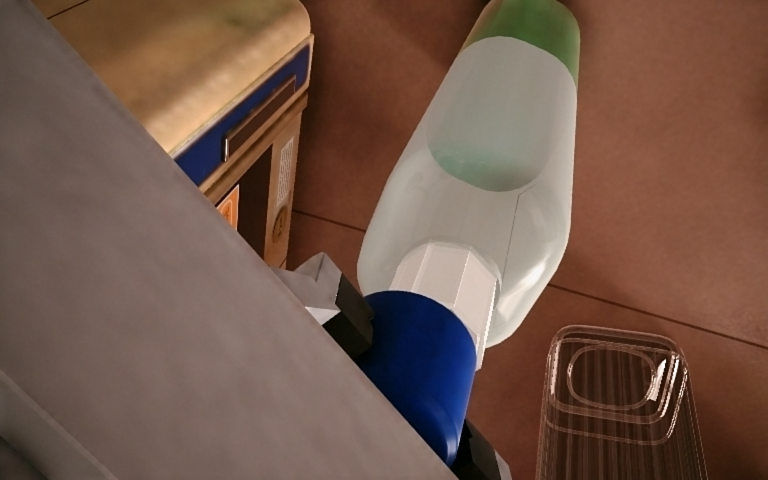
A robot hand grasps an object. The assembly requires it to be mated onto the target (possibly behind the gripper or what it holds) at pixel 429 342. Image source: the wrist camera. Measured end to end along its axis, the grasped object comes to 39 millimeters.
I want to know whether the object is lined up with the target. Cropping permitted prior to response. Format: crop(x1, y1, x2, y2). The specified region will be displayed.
crop(270, 170, 530, 430)
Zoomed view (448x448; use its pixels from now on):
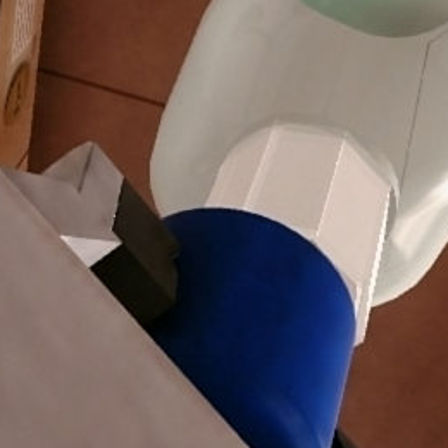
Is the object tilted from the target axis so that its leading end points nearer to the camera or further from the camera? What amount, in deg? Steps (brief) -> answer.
Leading end at (234, 306)
10 mm back along its center line: (213, 363)
If it were straight, that would be at (213, 366)
The difference has a component of 2.4 px nearer to the camera
At about 6.34 px/mm, that's 2.4 / 6.34 = 0.4 mm
Its back end leans asin(0.4 / 10) = 2° that way, so its leading end points further from the camera
Answer: Further, 2 deg
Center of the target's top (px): (274, 296)
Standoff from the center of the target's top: 3.3 mm
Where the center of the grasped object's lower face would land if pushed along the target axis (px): (240, 288)
